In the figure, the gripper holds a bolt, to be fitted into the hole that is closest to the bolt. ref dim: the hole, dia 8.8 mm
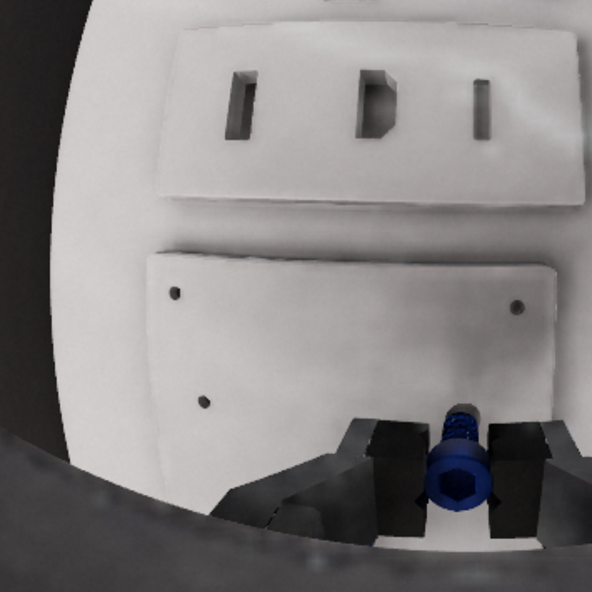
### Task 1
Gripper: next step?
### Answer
Swing the bolt's back end 6° right, pivoting on its leading end. Move the bolt 1.1 mm right and 1.9 mm away from the camera. Then push it straight in.
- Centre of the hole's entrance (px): x=463, y=419
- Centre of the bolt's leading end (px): x=460, y=426
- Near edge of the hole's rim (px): x=459, y=403
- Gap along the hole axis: 8.5 mm
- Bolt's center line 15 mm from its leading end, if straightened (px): x=467, y=452
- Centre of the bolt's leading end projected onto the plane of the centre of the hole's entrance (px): x=457, y=413
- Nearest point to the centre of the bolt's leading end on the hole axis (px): x=467, y=431
